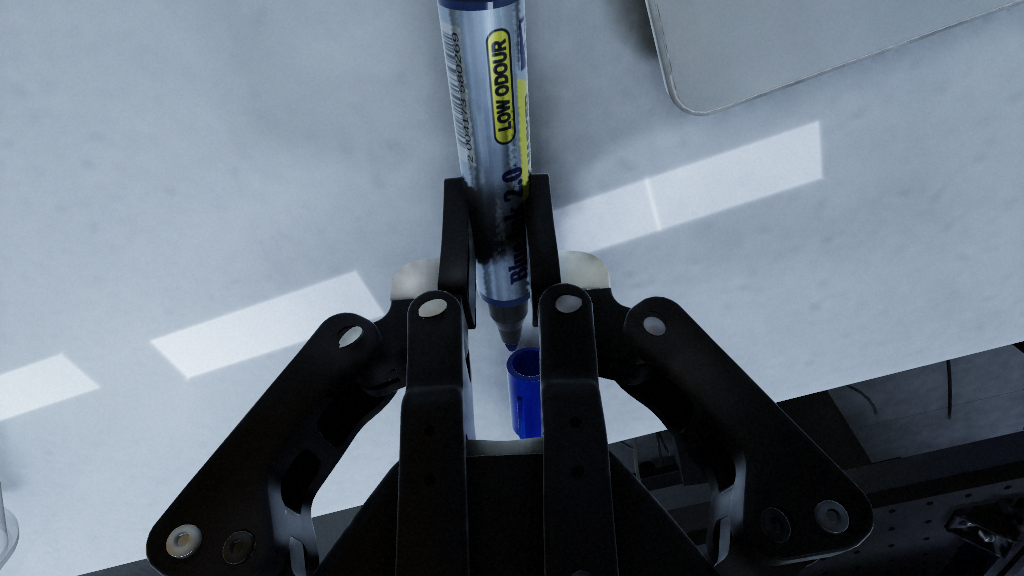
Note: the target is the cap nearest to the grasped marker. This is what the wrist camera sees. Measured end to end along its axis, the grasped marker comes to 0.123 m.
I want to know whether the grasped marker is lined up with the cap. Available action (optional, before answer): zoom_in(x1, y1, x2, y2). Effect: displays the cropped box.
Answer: zoom_in(460, 280, 590, 410)
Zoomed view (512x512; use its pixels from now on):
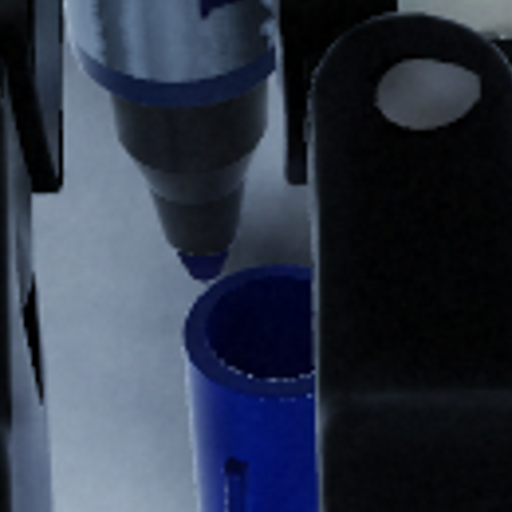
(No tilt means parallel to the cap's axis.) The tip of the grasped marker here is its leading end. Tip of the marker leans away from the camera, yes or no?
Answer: Yes
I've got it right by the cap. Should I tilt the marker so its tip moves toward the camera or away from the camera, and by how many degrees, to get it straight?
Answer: Tip toward the camera, 8°
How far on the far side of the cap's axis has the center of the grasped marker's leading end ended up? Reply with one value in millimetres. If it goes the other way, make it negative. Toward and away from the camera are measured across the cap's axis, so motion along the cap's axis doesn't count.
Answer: -3.0
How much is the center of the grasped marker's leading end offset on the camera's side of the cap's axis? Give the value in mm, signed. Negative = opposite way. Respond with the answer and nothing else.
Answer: 3.0
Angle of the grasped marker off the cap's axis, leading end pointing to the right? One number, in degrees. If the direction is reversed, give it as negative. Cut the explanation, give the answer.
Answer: 1
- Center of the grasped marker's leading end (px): (205, 278)
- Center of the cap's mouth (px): (278, 326)
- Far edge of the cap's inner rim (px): (275, 276)
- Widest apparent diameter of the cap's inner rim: 147 px
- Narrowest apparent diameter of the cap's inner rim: 102 px
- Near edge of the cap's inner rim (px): (281, 379)
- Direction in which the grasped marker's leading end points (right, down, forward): [0.06, 0.72, 0.69]
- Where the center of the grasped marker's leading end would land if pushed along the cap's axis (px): (210, 353)
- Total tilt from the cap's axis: 8°
